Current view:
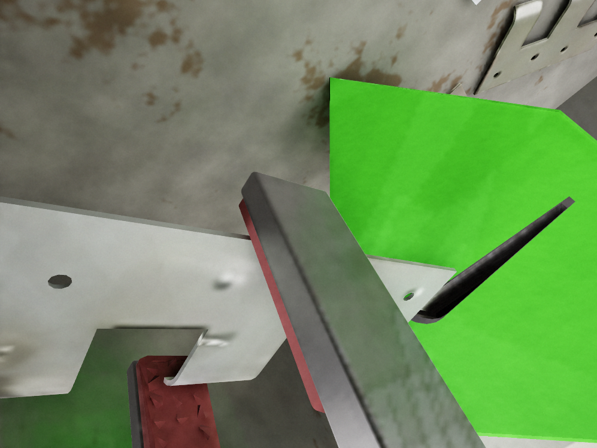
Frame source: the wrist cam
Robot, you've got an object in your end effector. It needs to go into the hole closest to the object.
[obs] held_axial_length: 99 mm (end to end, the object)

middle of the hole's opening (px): [490, 268]
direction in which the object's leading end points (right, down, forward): [0.79, 0.16, 0.59]
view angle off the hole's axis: 9°
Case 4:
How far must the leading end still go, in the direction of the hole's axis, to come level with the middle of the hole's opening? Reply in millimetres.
Unclear when looking along the axis: probably 3 to 18 mm. A look from the side would settle it.
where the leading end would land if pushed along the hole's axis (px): [407, 329]
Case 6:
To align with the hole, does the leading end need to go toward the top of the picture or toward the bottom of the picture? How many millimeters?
up, 17.6 mm
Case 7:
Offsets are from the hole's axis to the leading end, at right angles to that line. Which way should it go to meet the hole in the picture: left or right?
Right
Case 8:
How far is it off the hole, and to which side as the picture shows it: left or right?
26.1 mm to the left
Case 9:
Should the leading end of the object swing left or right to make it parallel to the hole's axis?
left
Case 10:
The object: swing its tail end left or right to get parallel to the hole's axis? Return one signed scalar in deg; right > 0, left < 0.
+25
